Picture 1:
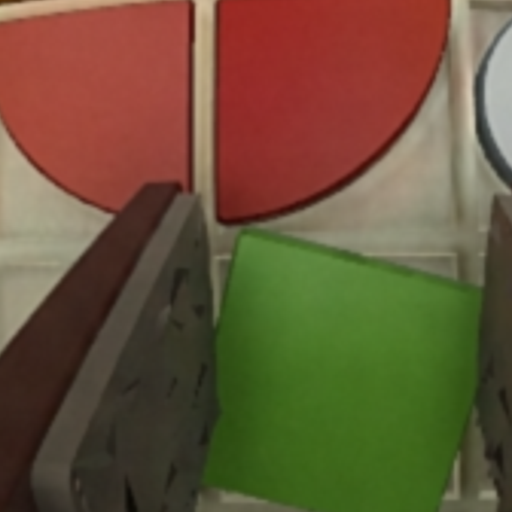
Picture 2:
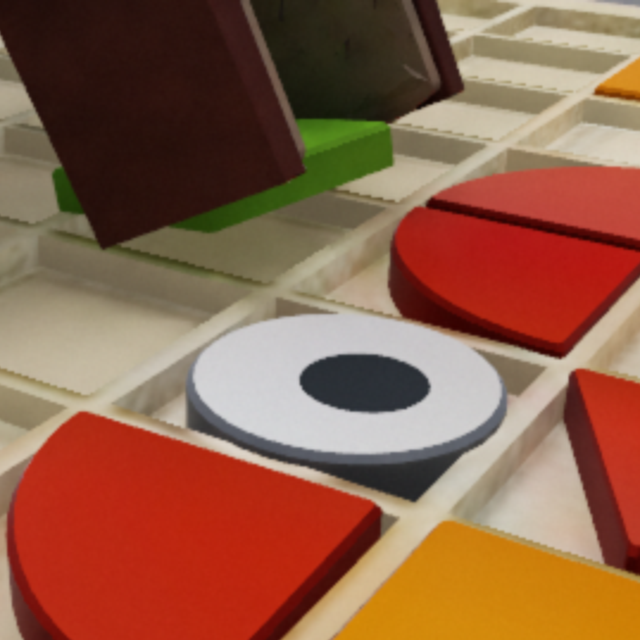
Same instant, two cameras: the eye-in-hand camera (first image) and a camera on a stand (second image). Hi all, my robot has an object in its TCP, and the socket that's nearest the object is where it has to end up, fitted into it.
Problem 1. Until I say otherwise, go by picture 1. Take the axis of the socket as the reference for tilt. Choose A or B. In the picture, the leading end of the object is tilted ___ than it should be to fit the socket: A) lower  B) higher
B
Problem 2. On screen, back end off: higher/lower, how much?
Lower, 11°
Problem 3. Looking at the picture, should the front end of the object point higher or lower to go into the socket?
lower
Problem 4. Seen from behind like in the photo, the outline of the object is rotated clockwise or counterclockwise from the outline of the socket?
clockwise
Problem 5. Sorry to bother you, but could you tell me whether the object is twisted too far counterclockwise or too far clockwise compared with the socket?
Clockwise
